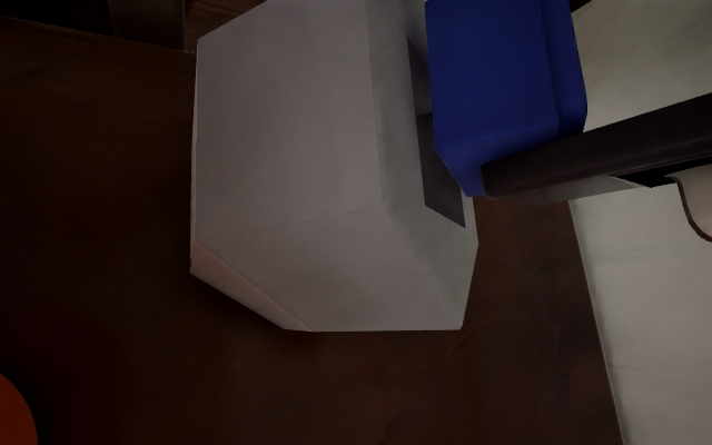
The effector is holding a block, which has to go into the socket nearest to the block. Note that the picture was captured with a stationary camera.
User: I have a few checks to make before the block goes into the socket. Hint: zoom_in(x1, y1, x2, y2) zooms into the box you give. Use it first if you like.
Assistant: zoom_in(300, 0, 650, 350)
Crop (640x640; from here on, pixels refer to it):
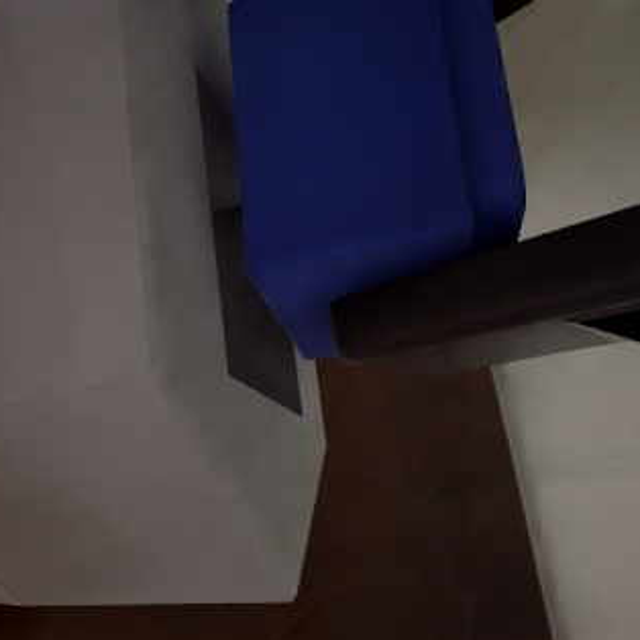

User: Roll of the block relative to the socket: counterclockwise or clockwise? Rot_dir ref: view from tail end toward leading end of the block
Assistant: Clockwise

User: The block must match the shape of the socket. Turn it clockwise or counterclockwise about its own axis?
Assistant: Counterclockwise

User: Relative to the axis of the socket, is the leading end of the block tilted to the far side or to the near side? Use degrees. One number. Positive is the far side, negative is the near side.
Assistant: -1

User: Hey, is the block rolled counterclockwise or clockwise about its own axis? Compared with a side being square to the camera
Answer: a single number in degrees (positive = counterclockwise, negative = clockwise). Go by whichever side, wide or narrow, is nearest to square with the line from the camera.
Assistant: -30

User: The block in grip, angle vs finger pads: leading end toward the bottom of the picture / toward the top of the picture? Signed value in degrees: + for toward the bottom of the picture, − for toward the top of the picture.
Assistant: -1

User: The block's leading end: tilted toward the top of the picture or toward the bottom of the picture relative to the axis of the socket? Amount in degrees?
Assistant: 2° up

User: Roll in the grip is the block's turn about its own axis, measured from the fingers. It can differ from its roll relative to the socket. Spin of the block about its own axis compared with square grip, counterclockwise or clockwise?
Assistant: Clockwise
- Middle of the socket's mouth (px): [256, 264]
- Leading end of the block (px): [269, 204]
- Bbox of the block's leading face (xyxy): [225, 1, 304, 361]
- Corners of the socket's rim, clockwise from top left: [193, 59], [274, 194], [303, 417], [228, 375]
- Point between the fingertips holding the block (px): [356, 189]
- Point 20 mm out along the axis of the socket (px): [436, 219]
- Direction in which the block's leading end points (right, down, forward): [-0.90, 0.12, 0.43]
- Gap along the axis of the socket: 2.8 mm
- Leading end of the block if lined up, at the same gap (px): [278, 259]
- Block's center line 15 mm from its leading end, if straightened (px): [403, 165]
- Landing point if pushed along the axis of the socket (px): [247, 210]
